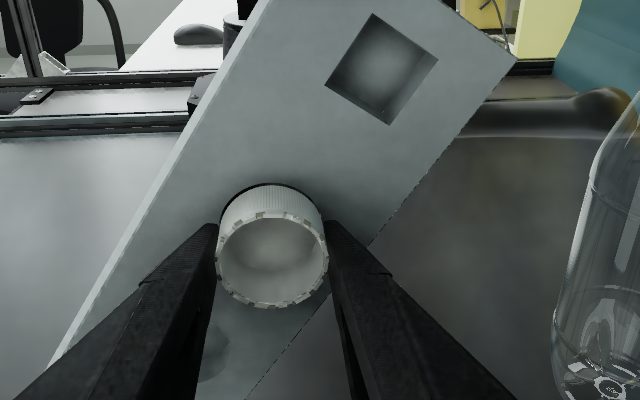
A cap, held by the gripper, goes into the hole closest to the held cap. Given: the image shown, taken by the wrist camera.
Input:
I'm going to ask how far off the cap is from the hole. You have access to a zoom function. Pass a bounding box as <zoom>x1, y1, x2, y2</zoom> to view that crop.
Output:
<zoom>170, 100, 380, 310</zoom>
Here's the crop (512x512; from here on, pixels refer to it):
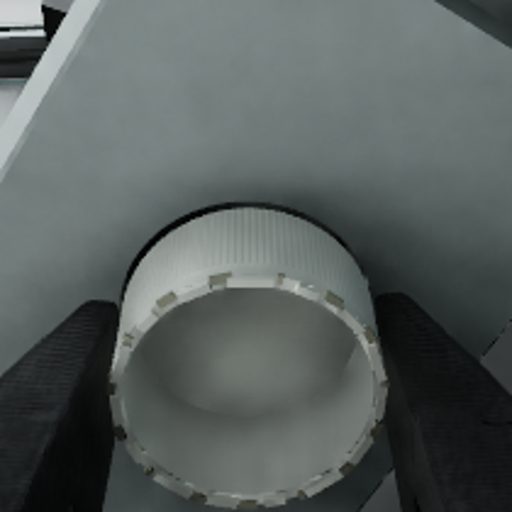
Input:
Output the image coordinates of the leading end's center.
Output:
(248, 313)
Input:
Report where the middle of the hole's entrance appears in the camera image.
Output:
(246, 313)
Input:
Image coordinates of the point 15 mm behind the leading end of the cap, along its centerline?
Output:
(249, 382)
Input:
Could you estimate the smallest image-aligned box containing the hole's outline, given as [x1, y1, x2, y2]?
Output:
[120, 201, 371, 416]
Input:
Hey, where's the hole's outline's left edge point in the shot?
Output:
(119, 315)
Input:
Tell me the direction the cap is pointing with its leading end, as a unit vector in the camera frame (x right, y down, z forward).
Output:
[-0.09, -0.46, 0.88]
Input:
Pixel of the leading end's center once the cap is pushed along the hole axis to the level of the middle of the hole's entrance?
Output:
(248, 302)
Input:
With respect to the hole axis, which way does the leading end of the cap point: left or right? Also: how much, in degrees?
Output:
0°
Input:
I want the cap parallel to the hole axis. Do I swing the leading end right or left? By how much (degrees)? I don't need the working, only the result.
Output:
0°
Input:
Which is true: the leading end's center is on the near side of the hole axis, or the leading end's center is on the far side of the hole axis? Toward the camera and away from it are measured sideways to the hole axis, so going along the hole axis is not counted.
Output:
near side
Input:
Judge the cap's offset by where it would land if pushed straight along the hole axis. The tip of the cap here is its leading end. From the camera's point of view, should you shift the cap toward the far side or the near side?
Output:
The far side
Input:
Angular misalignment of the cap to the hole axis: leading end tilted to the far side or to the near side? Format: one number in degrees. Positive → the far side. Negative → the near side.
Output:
+1
